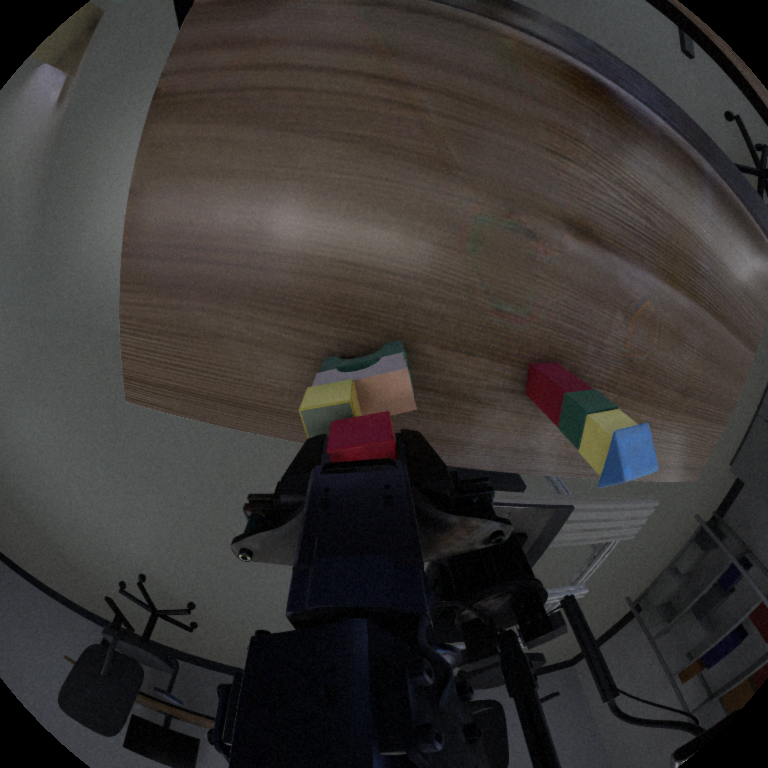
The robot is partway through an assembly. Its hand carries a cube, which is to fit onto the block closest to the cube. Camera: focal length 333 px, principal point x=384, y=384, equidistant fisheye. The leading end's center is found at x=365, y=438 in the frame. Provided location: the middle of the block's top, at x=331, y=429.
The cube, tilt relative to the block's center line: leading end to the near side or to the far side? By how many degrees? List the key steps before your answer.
If it were straight, the cube would be seen about 32° from end-on
It's seen about 31° from end-on
Its back end leans 32 - 31 = 1° to the near side, so its leading end points to the far side
=> far side, 1 degree

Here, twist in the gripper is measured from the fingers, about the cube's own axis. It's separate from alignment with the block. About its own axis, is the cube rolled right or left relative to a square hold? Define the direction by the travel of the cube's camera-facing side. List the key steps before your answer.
Across its leading end, its midline runs from x=337, y=443 to x=393, y=433
Square in the fingers, that would run from x=336, y=440 to x=394, y=436
So it's rolled about 6° left
=> left

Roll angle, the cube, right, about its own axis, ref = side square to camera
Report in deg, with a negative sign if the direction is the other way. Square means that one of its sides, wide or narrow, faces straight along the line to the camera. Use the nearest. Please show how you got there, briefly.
Across its leading end, its midline runs from x=337, y=443 to x=393, y=433
Square to the camera, that would run from x=336, y=438 to x=394, y=438
So it's rolled about 11° left
=> -11

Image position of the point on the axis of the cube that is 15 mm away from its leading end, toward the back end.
x=365, y=454

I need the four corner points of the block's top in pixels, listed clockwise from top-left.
x=297, y=409, x=351, y=399, x=363, y=447, x=312, y=455

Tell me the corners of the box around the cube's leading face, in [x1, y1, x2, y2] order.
[331, 409, 398, 464]

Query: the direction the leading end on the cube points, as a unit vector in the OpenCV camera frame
[-0.05, -0.36, 0.93]

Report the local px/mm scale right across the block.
1.8

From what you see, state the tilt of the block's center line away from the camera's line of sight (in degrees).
31 degrees

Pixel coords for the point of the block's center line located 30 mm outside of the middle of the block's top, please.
x=325, y=461

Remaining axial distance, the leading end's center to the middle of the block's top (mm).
5.2 mm

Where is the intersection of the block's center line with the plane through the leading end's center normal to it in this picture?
x=330, y=434

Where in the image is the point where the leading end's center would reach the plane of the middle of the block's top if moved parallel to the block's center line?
x=365, y=433

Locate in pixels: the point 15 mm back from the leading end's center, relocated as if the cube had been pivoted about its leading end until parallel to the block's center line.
x=365, y=455

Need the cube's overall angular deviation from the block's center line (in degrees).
2 degrees
